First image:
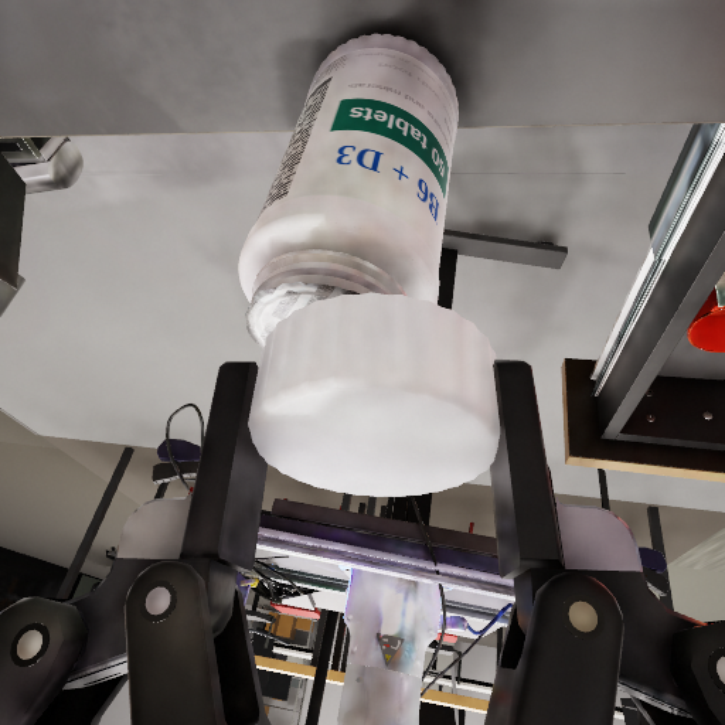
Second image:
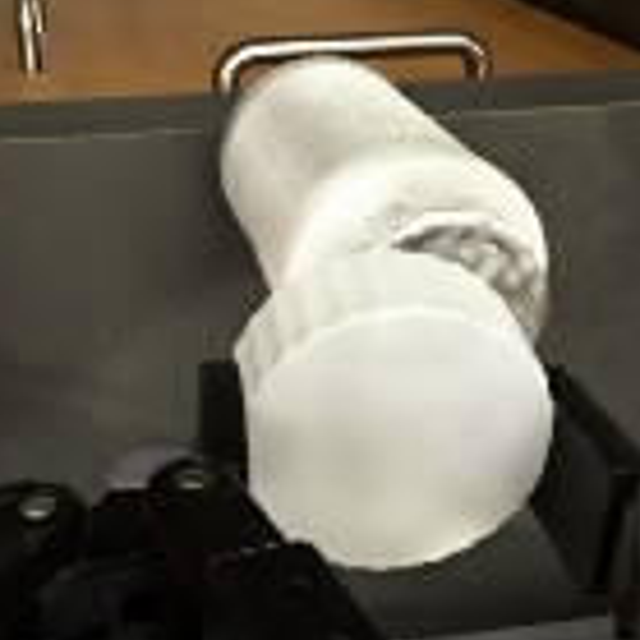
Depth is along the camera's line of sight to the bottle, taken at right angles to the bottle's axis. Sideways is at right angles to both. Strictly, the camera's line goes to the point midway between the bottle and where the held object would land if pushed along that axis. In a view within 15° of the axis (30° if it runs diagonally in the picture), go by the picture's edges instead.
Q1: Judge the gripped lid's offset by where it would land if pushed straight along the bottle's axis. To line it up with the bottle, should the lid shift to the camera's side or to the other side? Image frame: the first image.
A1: the other side
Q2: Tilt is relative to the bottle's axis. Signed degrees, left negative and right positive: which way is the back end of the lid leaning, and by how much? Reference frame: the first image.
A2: +6°
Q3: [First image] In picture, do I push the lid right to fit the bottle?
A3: No
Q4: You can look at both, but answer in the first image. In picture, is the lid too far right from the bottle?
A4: Yes
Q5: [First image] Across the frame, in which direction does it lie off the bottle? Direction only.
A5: right
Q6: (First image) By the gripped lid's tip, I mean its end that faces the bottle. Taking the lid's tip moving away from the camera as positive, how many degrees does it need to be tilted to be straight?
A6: -3°
